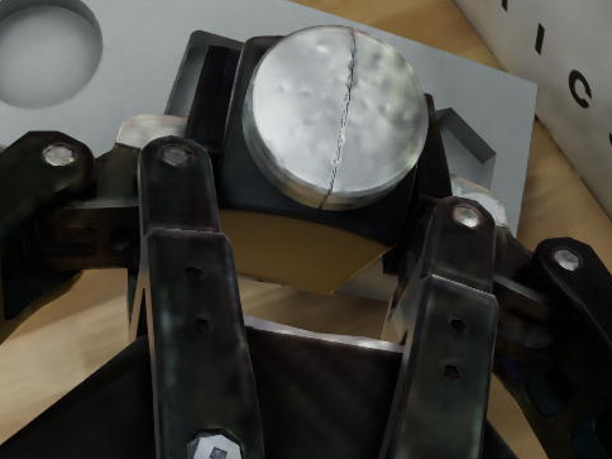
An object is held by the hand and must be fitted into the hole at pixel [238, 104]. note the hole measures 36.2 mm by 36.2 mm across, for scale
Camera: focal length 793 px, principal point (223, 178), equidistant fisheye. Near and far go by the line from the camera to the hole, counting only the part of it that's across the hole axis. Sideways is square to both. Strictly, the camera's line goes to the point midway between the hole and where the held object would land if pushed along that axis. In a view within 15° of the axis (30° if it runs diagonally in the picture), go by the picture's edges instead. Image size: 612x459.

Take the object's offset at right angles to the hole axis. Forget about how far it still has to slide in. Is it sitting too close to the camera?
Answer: Yes
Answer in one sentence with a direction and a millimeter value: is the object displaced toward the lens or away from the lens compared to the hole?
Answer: It is displaced 25.3 mm toward the lens.
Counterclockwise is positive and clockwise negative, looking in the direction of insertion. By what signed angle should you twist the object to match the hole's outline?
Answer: -4°
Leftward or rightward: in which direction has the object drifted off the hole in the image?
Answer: Rightward
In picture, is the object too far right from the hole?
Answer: Yes
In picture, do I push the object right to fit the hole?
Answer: No
